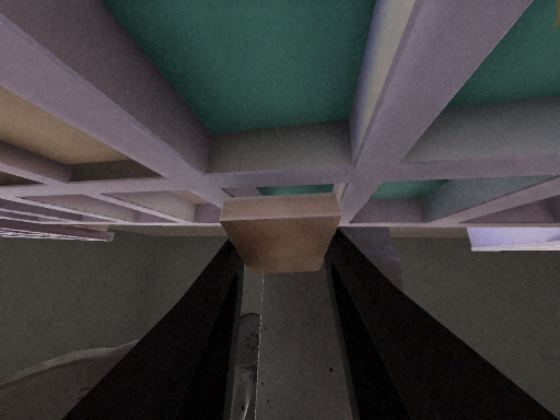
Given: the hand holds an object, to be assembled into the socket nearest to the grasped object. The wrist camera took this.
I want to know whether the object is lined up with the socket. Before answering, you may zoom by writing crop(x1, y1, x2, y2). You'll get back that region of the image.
crop(140, 70, 430, 360)
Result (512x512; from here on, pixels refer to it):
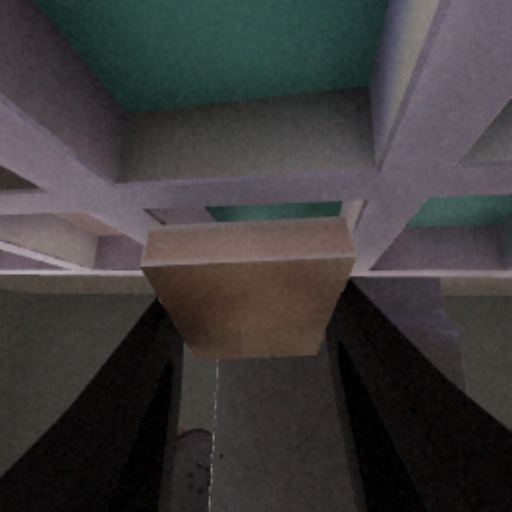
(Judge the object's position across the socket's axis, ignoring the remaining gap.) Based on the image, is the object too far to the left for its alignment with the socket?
Yes
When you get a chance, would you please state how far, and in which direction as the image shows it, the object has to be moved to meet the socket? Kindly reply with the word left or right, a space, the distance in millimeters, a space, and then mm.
right 4.0 mm
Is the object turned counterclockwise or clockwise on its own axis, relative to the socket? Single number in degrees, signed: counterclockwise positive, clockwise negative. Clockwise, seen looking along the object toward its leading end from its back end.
-8.5
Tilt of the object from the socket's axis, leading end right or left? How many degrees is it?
left, 4.0 degrees
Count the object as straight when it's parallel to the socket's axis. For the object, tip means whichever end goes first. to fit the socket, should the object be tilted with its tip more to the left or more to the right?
right
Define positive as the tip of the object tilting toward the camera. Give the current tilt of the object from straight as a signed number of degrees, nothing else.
-20.7
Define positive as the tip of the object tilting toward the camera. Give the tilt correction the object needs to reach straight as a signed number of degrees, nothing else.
20.7
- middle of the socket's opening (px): (267, 247)
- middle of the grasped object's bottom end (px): (251, 287)
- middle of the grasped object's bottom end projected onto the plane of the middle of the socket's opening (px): (252, 246)
